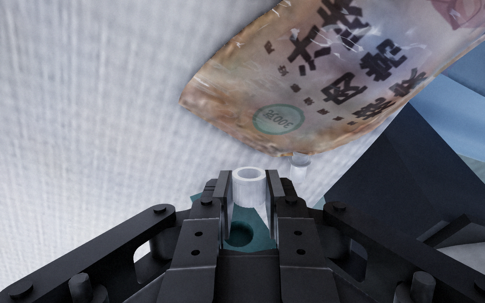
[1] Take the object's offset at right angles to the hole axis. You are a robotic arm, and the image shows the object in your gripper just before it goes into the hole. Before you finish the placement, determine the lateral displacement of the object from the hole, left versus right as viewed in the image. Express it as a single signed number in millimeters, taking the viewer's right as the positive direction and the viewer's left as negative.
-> +7 mm

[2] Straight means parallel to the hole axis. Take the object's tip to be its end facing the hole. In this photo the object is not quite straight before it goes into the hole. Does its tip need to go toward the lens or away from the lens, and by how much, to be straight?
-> Away from the lens, 18°
